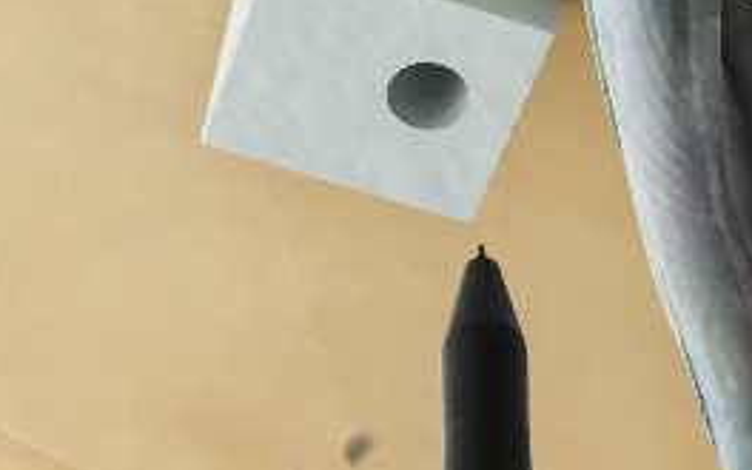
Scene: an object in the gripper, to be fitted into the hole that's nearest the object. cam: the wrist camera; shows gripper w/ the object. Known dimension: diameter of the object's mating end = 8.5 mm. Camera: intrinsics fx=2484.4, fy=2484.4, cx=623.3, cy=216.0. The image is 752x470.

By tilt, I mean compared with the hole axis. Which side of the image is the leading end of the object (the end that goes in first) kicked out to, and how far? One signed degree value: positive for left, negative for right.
4°
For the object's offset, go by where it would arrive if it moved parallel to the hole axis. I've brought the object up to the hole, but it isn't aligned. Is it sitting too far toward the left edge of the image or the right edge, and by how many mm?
The right edge, 7.4 mm
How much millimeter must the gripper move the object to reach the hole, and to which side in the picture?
7.4 mm to the left
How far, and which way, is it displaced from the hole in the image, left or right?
7.4 mm right
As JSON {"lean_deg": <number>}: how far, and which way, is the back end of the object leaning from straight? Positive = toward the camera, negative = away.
{"lean_deg": 6}
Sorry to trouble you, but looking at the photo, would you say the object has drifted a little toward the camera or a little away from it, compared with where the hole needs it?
away
